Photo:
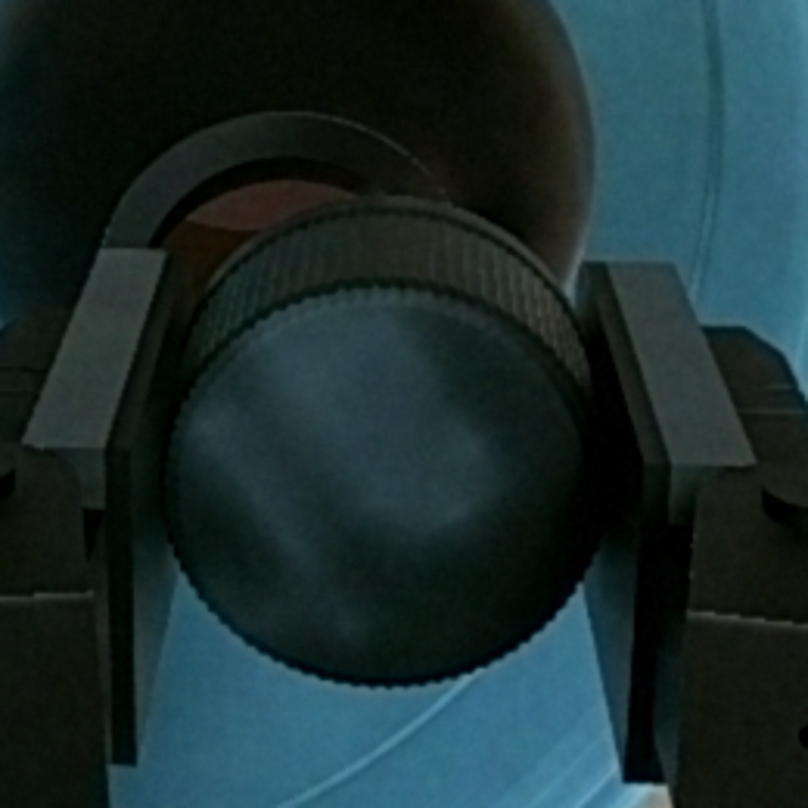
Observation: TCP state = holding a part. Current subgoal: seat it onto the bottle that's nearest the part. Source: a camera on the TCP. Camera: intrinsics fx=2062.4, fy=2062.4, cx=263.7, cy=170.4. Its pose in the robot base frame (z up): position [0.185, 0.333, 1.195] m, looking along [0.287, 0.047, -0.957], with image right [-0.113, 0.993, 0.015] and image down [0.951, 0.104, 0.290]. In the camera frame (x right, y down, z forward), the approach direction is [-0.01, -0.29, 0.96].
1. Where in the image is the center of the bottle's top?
(284, 297)
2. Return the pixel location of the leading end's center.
(383, 393)
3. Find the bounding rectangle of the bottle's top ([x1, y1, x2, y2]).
[95, 115, 474, 470]
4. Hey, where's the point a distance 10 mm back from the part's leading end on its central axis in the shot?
(382, 449)
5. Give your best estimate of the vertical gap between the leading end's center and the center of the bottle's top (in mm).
22.6 mm
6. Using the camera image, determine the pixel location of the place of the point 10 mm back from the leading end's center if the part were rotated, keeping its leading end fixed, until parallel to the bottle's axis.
(393, 449)
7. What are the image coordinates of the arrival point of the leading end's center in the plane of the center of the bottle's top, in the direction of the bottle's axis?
(364, 287)
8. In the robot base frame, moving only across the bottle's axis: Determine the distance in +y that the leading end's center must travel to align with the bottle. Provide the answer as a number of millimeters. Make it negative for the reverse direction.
-6.6
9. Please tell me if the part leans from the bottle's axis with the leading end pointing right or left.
Right
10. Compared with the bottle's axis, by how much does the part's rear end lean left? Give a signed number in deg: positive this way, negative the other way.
+4
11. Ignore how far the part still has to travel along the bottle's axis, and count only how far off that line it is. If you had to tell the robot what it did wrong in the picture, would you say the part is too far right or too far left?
I'd say it's too far right.
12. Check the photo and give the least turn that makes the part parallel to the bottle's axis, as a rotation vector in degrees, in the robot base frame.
[-4, 0, 0]
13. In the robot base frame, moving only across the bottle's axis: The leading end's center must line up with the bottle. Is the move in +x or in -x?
+x
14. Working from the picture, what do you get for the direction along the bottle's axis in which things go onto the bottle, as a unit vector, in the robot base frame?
[0.00, 0.00, -1.00]
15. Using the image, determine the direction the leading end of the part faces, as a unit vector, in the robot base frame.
[-0.01, 0.07, -1.00]
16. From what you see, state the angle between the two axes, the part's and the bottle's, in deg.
4 deg
